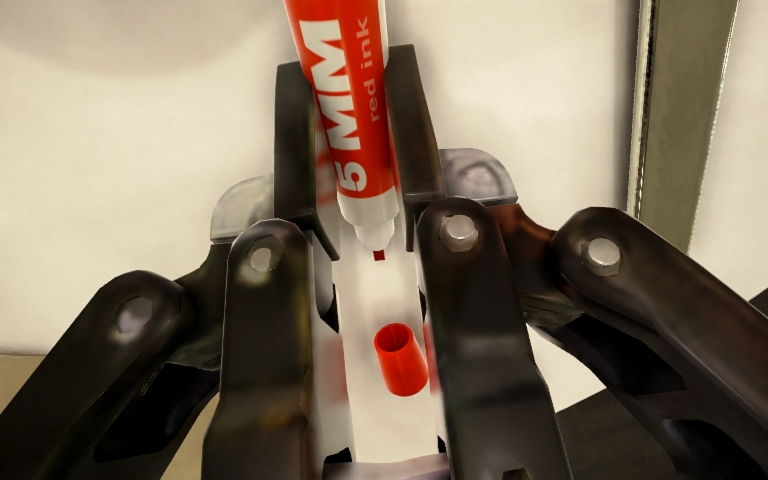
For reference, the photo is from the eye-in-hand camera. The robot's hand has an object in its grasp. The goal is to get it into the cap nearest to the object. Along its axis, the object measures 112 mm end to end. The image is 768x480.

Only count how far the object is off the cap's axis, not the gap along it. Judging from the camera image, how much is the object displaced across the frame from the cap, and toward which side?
5 mm toward the right

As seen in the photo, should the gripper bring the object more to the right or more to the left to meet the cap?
It should bring it more to the left.

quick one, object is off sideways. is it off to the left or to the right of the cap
to the right

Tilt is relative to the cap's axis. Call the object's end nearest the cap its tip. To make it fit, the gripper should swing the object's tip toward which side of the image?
Right

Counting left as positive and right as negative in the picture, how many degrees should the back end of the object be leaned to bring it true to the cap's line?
5°

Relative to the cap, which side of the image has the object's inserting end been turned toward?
Left

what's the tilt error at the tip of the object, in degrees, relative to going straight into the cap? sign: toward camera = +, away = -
-14°

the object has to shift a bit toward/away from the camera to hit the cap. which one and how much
toward, 1 mm

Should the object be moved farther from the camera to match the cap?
No

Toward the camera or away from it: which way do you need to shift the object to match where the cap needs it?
Toward
